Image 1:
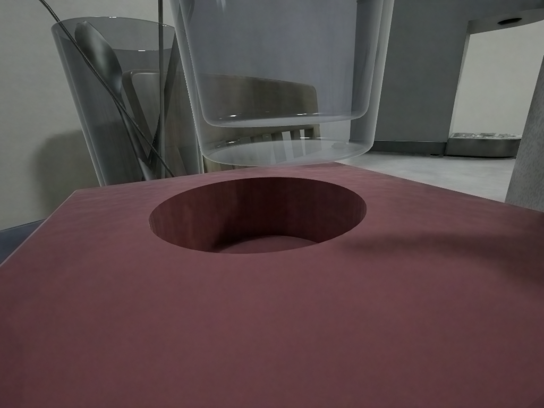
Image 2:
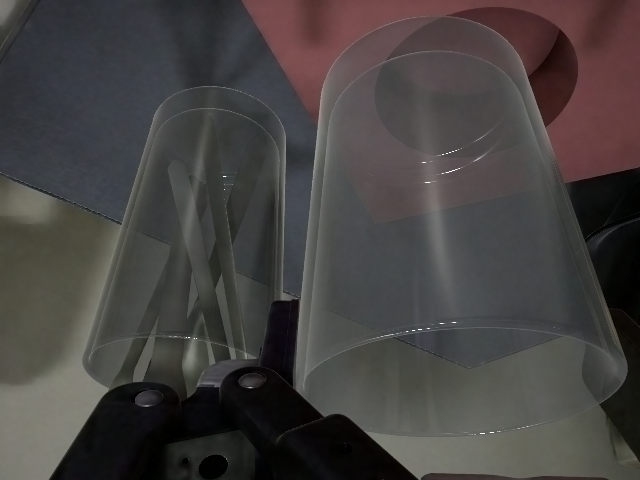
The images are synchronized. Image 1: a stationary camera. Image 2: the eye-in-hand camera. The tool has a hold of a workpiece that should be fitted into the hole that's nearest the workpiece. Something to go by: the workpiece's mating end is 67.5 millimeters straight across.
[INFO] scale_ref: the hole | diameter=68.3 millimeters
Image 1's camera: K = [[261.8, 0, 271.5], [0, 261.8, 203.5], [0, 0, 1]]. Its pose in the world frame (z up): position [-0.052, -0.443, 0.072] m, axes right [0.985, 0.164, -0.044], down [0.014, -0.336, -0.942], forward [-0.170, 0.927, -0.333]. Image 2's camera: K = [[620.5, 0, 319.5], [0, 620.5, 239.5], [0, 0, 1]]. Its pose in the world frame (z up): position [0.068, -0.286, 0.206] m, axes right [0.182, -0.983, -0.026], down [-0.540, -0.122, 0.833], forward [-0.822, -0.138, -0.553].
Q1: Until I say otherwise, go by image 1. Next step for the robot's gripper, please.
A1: Move the workpiece 10.4 mm left and 20.7 mm towards the camera. Then push it straight in.
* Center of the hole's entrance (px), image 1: (259, 201)
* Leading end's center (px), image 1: (285, 149)
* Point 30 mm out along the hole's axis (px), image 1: (252, 106)
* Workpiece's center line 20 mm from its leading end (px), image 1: (283, 94)
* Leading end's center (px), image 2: (420, 96)
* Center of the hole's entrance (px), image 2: (473, 92)
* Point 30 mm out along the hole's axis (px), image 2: (483, 158)
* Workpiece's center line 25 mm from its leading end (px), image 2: (427, 156)
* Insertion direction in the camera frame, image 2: [0.03, -0.83, 0.55]
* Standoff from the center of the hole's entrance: 13.9 mm
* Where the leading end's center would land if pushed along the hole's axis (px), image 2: (418, 67)
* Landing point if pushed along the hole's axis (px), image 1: (286, 184)

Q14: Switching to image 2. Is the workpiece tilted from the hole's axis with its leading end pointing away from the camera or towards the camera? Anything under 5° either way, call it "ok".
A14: ok

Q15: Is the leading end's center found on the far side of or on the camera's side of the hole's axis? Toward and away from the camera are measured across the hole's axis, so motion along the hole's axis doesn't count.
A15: Camera's side
